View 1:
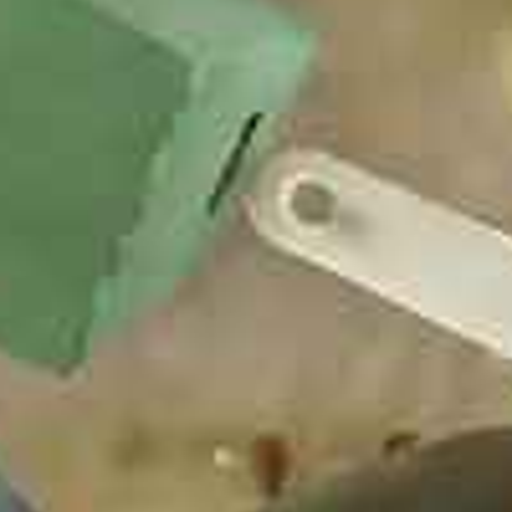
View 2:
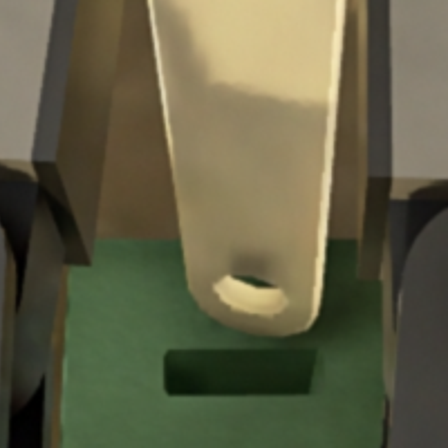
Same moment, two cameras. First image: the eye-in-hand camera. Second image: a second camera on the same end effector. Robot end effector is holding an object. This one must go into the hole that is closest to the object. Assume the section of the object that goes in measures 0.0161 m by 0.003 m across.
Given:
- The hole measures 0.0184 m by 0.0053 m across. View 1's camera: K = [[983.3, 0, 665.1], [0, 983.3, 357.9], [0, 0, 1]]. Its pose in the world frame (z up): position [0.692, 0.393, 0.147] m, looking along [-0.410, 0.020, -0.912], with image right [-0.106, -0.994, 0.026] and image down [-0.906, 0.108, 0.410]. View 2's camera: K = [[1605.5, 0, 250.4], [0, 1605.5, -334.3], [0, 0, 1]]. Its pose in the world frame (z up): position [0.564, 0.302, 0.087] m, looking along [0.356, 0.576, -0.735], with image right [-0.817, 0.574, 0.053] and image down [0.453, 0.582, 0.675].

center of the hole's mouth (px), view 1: [230, 168]
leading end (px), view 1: [247, 173]
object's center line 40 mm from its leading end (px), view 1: [497, 290]
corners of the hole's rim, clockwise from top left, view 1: [250, 115], [263, 109], [212, 217], [198, 227]
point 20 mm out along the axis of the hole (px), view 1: [359, 240]
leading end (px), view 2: [255, 324]
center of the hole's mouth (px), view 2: [244, 372]
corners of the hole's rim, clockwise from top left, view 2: [163, 349], [322, 348], [325, 395], [163, 396]
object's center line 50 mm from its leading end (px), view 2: [247, 76]
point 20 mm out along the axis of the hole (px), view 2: [255, 288]
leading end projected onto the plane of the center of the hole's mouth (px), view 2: [254, 329]
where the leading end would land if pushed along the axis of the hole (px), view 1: [239, 169]
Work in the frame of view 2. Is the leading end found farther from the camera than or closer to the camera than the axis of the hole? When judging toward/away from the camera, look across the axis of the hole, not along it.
farther
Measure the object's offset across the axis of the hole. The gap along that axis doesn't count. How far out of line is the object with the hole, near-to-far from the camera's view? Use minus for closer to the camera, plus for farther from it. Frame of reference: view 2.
+5.1 mm
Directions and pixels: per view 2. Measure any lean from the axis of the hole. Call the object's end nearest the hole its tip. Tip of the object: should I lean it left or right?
Left.
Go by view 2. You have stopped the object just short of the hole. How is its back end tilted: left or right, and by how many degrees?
Left, 4°
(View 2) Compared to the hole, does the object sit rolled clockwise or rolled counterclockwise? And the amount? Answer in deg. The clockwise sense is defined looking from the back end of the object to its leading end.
clockwise, 14°
